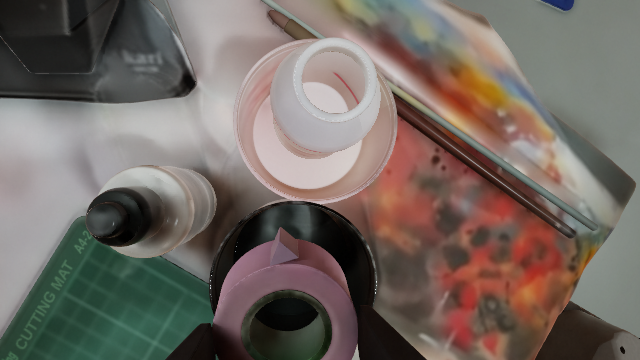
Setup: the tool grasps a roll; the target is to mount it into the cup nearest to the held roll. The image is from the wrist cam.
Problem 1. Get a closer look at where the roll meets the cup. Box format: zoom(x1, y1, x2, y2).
zoom(110, 50, 420, 360)
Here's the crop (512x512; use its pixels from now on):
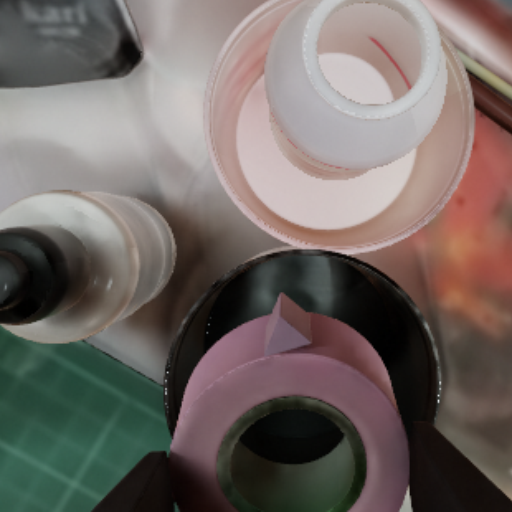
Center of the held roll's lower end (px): [290, 411]
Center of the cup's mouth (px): [305, 388]
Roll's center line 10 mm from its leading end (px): [290, 438]
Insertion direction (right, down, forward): [-0.10, 0.00, 0.99]
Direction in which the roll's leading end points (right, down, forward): [-0.09, -0.20, 0.98]
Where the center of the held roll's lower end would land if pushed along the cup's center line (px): [289, 382]

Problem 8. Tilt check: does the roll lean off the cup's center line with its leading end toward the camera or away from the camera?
Toward

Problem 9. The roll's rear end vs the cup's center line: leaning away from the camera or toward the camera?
Away

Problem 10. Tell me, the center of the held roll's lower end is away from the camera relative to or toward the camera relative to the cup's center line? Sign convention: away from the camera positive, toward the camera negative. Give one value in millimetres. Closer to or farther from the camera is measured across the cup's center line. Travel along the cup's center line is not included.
-1.7

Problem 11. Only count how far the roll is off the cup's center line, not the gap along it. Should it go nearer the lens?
No

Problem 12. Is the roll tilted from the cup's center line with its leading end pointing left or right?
Right

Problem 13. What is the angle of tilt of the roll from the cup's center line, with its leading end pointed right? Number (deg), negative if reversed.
2

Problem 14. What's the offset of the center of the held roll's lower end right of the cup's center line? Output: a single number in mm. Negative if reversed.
-3.6
